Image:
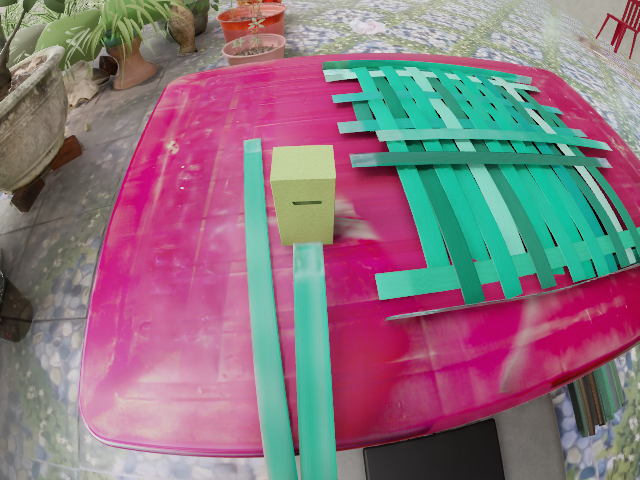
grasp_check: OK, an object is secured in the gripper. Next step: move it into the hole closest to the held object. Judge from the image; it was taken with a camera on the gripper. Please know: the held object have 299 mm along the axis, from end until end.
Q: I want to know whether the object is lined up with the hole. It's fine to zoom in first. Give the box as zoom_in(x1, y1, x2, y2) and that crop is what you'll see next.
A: zoom_in(210, 180, 360, 330)
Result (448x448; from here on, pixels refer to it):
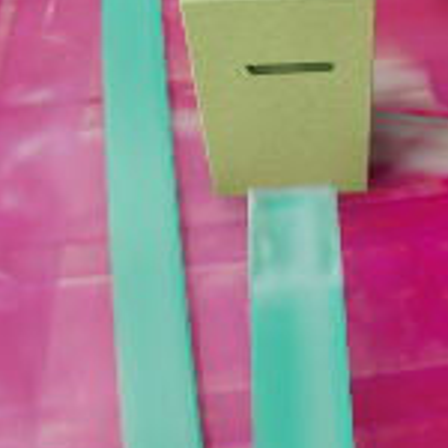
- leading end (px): (291, 184)
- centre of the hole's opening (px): (292, 68)
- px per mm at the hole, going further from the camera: 3.6
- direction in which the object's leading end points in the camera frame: [-0.05, -0.86, 0.51]
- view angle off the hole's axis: 49°
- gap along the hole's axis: 21.3 mm
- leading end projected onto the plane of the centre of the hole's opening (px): (290, 91)
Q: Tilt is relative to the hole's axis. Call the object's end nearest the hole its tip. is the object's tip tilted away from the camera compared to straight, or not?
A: no
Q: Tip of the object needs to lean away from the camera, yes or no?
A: Yes
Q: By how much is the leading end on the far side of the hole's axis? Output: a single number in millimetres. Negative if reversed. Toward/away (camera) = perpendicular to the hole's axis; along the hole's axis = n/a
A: 6.5
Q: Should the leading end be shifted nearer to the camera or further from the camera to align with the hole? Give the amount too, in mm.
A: 6.5 mm nearer
